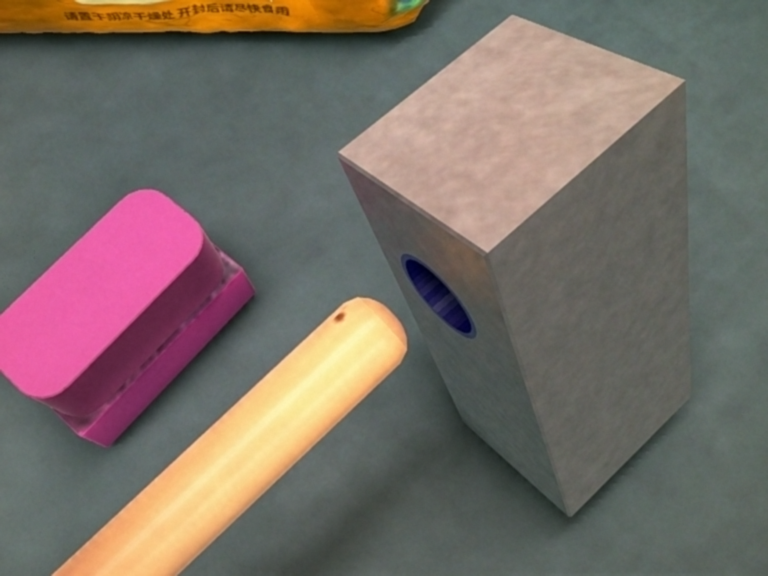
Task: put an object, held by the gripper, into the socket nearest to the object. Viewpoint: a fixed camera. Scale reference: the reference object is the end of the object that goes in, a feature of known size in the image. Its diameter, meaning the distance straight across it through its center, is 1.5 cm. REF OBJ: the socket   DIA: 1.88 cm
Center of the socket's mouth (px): (437, 296)
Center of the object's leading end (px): (392, 314)
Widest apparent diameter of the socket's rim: 96 px
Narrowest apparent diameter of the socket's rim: 25 px
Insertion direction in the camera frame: [0.74, -0.63, 0.21]
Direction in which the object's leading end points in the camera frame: [0.73, -0.68, 0.09]
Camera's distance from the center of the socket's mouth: 15.4 cm
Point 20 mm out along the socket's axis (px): (361, 363)
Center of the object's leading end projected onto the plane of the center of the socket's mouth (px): (435, 276)
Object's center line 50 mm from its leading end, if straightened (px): (173, 503)
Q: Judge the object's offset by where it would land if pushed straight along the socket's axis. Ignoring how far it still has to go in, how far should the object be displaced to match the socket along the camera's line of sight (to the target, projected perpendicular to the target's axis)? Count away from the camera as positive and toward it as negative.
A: +8.5 mm
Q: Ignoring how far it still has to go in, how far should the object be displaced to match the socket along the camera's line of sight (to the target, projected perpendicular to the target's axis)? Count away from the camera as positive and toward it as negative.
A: +8.5 mm
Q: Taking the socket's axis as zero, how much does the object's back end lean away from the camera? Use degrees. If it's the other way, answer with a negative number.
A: 7
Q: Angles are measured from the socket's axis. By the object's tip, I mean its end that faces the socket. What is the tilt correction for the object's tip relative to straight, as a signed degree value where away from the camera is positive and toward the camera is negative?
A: +7°
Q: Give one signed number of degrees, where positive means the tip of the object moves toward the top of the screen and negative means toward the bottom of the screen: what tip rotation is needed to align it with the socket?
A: -2
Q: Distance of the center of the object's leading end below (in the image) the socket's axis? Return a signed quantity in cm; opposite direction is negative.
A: -0.31
